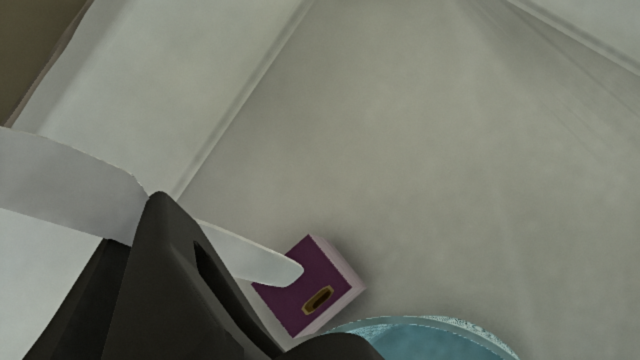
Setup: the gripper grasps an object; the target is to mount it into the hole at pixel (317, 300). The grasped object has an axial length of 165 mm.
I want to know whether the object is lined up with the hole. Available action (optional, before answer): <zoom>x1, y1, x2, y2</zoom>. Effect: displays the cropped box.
<zoom>230, 230, 350, 350</zoom>
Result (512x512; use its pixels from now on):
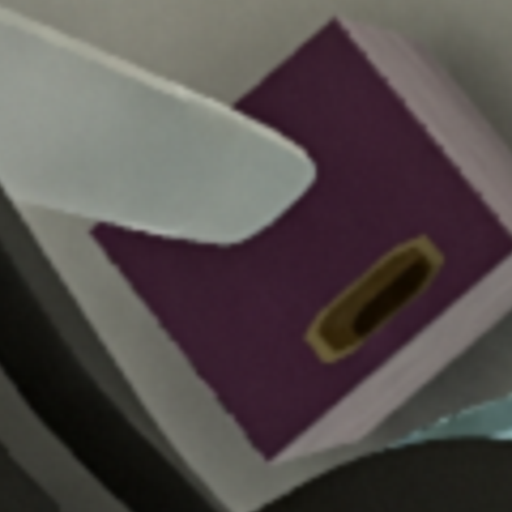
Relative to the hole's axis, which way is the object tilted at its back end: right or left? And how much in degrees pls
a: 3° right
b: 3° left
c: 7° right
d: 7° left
d
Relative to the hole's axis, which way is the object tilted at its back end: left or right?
Left
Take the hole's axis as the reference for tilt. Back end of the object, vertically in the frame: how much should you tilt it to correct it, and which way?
7°, down
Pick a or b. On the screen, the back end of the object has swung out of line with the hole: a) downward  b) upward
b
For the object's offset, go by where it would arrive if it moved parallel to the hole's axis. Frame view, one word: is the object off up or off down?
up
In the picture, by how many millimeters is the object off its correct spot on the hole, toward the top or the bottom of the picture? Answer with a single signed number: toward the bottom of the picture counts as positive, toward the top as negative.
-8.1 mm
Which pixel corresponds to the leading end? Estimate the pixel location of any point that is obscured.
(277, 202)
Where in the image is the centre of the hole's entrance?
(375, 299)
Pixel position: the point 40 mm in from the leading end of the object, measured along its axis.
(47, 117)
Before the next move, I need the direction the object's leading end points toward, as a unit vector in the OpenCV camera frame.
[0.34, 0.26, 0.90]
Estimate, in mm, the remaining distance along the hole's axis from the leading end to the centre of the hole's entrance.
Hard to tell when looking along the axis: about 26 to 54 mm. A side view would settle it.
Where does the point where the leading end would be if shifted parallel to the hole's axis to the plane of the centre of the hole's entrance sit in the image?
(375, 205)
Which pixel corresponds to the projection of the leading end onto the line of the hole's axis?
(276, 308)
